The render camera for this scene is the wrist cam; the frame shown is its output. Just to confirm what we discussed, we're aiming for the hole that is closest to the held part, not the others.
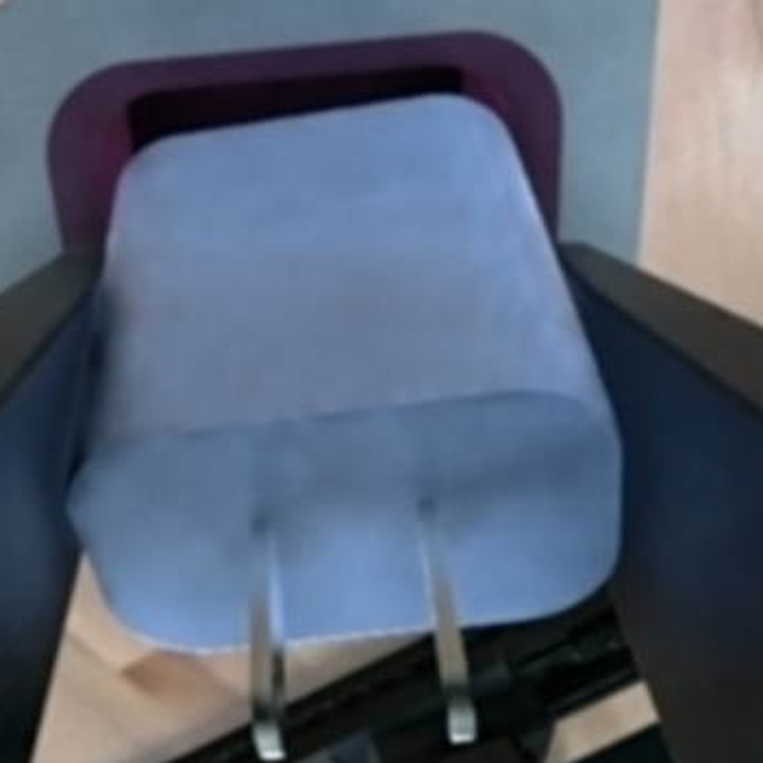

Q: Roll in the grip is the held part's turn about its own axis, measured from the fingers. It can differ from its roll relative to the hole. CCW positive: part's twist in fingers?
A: +10°
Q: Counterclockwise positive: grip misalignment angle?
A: +10°
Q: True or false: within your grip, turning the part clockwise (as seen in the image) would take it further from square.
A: False
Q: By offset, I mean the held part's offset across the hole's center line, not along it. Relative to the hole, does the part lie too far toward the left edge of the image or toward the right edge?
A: It lies too far toward the right edge.
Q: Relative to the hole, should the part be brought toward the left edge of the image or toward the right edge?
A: It should be brought toward the left edge.
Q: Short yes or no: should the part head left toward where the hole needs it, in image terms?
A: Yes
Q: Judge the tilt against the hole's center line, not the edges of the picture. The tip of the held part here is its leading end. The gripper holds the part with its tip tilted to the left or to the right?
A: The tip is tilted to the right.
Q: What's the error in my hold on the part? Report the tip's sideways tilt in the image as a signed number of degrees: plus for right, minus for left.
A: 2°
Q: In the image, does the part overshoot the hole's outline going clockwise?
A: No.
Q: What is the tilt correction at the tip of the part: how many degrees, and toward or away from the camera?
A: 9° away from the camera
